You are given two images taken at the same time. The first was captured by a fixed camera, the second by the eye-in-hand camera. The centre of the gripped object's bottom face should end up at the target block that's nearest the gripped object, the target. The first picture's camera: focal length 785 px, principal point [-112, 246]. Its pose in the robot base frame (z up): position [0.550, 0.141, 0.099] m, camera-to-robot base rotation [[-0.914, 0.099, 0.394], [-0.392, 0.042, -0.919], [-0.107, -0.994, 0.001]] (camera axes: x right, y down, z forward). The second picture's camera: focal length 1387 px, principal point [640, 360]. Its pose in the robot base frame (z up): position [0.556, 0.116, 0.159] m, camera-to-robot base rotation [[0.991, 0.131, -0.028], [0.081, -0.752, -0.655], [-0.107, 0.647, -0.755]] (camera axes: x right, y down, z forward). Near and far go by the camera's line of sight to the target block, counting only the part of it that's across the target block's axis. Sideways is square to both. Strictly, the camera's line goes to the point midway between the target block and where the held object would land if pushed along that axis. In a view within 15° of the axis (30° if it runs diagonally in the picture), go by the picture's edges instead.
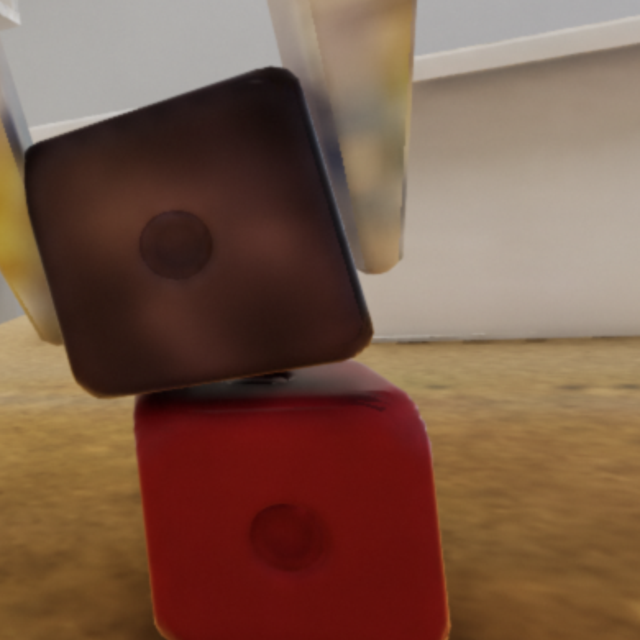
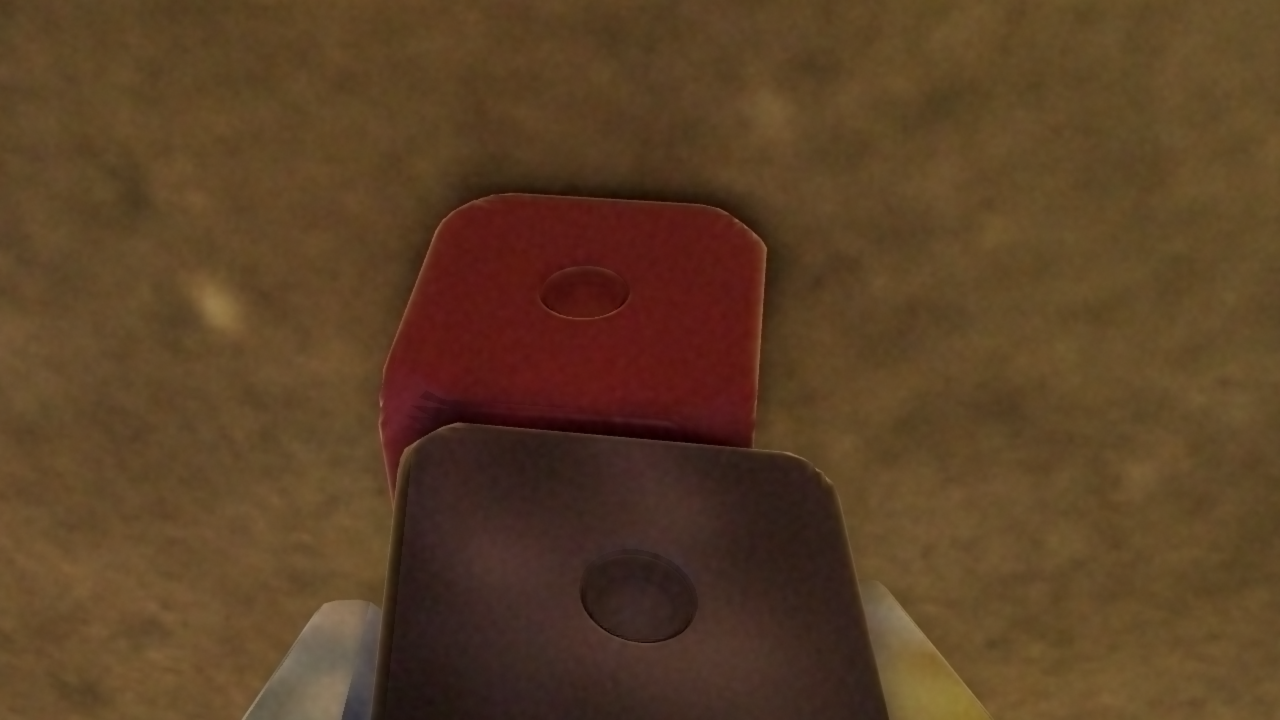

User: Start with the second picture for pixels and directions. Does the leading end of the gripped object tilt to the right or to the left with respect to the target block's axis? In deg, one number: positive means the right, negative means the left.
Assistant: -9.1
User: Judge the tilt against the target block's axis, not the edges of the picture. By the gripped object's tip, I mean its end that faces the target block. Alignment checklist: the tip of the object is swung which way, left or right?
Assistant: left
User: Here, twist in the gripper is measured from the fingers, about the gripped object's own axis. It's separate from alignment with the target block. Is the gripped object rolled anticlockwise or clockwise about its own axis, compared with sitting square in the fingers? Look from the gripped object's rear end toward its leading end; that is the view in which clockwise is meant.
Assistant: clockwise
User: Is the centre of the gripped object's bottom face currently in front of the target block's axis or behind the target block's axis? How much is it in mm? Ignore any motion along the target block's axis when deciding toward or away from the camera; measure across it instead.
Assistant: in front, 0.8 mm
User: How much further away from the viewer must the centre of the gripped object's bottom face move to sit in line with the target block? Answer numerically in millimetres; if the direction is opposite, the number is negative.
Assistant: 0.8
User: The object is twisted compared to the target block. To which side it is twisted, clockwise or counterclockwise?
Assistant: Clockwise
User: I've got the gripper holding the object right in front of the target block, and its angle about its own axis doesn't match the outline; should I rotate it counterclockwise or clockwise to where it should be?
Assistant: Rotate it 9.9° counterclockwise.
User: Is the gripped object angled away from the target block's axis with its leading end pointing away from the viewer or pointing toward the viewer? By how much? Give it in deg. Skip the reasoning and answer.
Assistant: away, 1.5°
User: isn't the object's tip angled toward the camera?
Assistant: no
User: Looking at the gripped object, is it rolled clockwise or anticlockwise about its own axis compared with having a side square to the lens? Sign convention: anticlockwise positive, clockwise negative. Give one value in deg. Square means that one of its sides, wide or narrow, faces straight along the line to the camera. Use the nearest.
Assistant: -10.1
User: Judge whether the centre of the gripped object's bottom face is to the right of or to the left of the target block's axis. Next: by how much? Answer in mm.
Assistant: right, 3.1 mm
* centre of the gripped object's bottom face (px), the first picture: [228, 357]
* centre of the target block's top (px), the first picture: [255, 376]
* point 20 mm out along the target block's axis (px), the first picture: [240, 234]
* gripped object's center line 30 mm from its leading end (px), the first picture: [170, 153]
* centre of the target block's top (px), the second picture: [564, 541]
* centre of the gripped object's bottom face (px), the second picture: [594, 566]
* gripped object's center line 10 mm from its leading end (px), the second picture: [597, 657]
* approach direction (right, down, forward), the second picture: [0.11, -0.65, 0.76]
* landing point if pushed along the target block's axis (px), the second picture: [598, 541]
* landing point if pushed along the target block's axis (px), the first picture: [230, 378]
